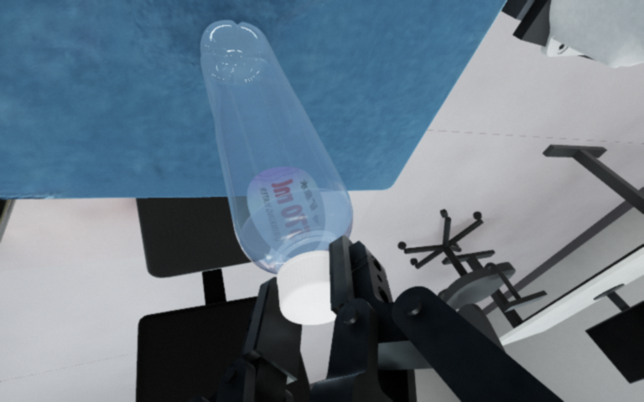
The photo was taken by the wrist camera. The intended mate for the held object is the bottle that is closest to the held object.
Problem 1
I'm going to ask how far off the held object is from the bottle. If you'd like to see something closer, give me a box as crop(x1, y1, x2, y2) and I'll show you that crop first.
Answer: crop(220, 190, 360, 330)
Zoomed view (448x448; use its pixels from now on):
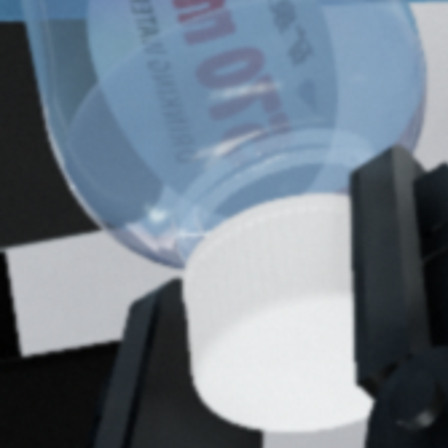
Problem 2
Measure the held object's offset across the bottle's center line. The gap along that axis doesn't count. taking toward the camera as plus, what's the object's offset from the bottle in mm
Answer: +2 mm
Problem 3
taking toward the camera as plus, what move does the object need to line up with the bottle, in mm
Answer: -2 mm
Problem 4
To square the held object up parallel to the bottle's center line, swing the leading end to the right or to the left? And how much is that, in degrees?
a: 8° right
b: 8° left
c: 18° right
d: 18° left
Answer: b
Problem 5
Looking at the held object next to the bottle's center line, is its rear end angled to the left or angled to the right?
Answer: left
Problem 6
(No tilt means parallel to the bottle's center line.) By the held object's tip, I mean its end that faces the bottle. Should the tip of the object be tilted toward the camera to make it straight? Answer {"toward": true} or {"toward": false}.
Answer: {"toward": true}
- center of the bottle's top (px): (287, 219)
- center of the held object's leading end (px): (302, 272)
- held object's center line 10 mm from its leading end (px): (313, 336)
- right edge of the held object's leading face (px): (417, 243)
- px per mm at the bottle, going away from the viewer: 3.5
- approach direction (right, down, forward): [-0.32, -0.72, 0.61]
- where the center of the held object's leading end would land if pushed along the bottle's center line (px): (282, 214)
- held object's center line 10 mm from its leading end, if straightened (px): (326, 339)
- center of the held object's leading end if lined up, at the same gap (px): (307, 276)
